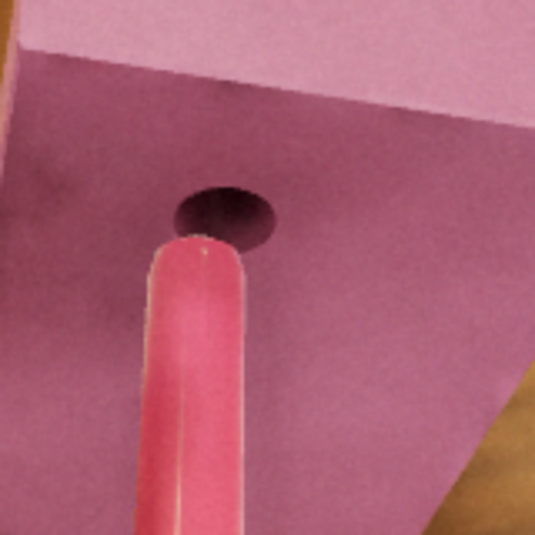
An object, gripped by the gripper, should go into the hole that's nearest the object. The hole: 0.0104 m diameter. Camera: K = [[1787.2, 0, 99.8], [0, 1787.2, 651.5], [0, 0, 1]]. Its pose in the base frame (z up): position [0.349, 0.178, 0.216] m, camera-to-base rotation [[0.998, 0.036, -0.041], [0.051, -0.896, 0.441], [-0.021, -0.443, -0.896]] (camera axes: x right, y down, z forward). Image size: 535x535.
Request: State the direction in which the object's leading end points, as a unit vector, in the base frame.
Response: [0.00, 0.98, 0.19]

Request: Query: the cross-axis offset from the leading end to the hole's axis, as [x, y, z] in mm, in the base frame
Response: [2.7, 0.0, -8.8]

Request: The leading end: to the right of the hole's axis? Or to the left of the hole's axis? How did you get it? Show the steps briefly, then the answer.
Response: Leading end at (197, 247), hole at (224, 221)
Gap along the axis ≈ 10.5 mm
Pushed straight in, it lands at (200, 160)
Its miss has a component of 25.9 px left
Scale that way ≈ 10.21 px/mm
Offset = 25.9 / 10.21 = 2.5 mm
Answer: left

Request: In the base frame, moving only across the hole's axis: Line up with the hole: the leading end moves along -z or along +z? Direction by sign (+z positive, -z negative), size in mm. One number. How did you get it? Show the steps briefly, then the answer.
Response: Move right ≈ 2.5 mm, along [1.00, 0.00, 0.02]
Move to the far side ≈ 8.8 mm, along [0.02, 0.00, -1.00]
z: 2.5 × 0.02 + 8.8 × -1.0 = -8.8 mm
Answer: -8.8

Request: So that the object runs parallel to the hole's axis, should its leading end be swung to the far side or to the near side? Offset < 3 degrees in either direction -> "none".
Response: far side

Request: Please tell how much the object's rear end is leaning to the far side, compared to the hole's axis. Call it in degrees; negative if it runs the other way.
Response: 11

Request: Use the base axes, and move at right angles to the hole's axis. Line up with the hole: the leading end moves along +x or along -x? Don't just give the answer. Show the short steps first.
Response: Move right ≈ 2.5 mm, along [1.00, 0.00, 0.02]
Move to the far side ≈ 8.8 mm, along [0.02, 0.00, -1.00]
x: 2.5 × 1.0 + 8.8 × 0.02 = 2.7 mm
Answer: +x

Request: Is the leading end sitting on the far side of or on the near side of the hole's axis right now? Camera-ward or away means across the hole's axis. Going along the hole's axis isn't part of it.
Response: near side

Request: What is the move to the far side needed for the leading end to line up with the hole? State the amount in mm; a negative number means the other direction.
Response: 8.8
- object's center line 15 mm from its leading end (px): (192, 396)
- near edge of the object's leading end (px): (197, 226)
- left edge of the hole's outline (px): (172, 220)
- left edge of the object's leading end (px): (154, 247)
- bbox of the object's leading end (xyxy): [154, 226, 240, 267]
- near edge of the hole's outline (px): (226, 186)
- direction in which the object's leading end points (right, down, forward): [0.04, -0.96, 0.27]
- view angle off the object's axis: 62 degrees
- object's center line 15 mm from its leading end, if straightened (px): (193, 380)
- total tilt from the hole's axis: 11 degrees
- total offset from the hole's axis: 9.2 mm
